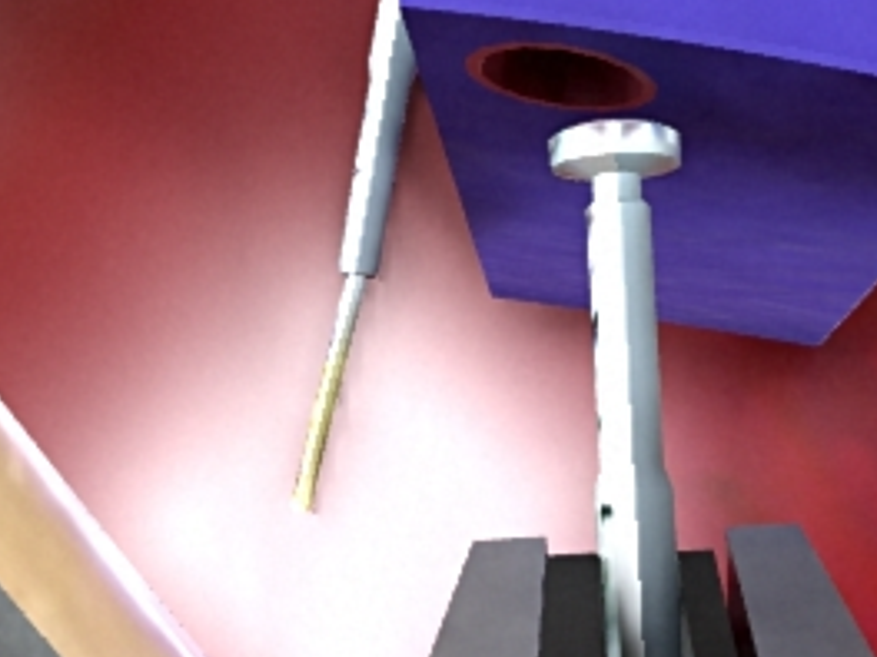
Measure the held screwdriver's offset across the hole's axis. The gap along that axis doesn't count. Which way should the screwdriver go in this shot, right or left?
It should go left.
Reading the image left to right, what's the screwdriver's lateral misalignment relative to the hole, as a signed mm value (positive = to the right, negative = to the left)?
+3.4 mm
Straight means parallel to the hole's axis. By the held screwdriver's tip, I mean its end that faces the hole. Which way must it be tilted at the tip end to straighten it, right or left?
right
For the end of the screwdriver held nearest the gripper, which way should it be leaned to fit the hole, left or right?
left
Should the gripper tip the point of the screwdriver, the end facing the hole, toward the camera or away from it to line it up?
Away from it
